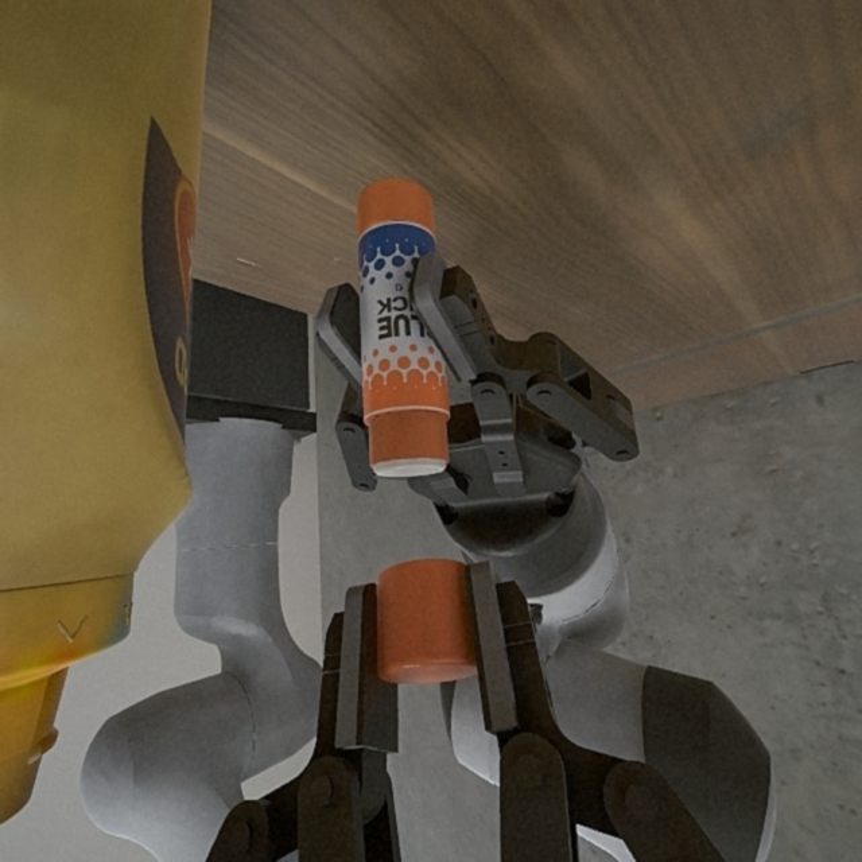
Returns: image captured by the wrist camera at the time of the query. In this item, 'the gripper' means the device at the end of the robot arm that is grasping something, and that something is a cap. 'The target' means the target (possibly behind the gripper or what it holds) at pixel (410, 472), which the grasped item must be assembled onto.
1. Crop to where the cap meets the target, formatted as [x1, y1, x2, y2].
[280, 370, 650, 740]
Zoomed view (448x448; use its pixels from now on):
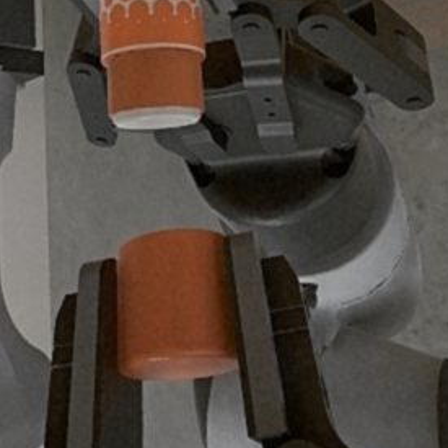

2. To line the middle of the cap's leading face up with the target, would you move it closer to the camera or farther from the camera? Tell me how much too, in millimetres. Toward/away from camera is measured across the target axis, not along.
Unclear from this view: somewhere between 1.0 mm closer and 14.0 mm farther. A closer look or another angle would help.

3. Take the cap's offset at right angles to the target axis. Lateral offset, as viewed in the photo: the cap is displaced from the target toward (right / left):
Right

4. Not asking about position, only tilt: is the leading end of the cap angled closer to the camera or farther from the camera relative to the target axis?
Farther

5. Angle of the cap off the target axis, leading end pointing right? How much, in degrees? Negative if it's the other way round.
0

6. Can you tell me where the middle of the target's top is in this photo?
(158, 124)

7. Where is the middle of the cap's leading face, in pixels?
(176, 251)

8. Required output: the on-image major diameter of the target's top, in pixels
88 px

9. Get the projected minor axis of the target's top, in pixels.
11 px

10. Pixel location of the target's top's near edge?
(157, 118)

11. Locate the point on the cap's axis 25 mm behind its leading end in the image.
(184, 371)

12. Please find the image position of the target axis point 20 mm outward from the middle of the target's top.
(163, 203)

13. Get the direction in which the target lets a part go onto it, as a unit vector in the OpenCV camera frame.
[-0.08, -0.97, 0.21]

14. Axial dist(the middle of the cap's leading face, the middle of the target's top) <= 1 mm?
No

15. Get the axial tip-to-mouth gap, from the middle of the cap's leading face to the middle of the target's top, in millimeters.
30.8 mm

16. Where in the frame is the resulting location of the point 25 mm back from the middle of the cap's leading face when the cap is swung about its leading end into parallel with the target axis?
(184, 368)

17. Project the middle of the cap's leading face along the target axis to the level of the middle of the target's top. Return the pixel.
(166, 119)

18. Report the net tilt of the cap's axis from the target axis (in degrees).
25°
